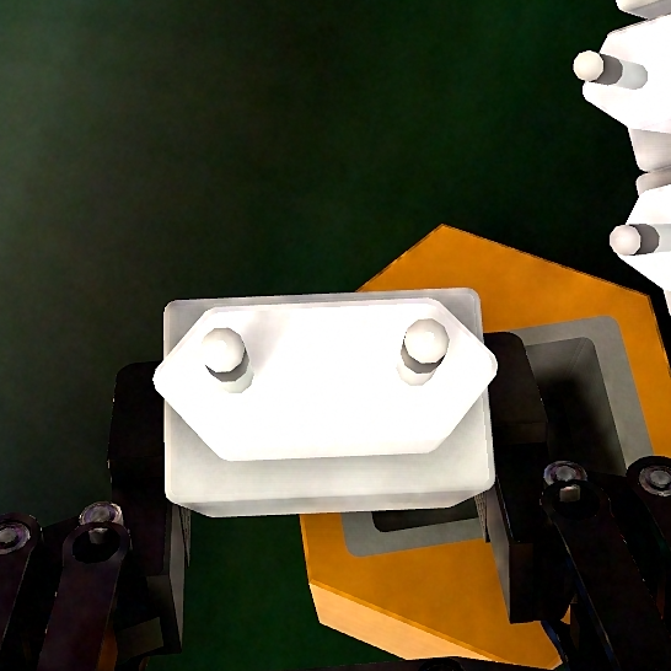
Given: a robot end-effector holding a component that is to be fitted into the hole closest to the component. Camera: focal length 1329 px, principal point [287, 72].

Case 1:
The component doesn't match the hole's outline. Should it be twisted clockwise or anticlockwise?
anticlockwise

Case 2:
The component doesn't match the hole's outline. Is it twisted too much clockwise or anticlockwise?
clockwise

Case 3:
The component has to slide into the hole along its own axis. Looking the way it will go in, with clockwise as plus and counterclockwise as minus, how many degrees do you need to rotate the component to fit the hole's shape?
-6°

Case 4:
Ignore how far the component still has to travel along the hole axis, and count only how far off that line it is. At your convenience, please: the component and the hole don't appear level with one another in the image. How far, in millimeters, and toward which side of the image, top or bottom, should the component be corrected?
Toward the top, 1 mm

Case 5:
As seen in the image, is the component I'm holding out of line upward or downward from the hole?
downward

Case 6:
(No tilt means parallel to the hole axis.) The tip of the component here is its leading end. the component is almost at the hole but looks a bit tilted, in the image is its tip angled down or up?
its tip is angled up.

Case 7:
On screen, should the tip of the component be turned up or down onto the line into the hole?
down

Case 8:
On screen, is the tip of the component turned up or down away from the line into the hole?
up

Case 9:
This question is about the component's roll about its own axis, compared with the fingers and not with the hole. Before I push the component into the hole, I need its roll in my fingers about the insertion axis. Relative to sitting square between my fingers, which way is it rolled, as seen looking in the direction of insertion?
Clockwise

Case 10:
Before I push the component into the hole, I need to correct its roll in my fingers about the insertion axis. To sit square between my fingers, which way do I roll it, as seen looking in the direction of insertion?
Counterclockwise

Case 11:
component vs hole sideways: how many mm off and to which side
24 mm, left

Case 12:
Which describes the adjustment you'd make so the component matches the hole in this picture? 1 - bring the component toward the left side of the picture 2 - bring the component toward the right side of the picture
2

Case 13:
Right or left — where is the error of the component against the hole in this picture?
Left
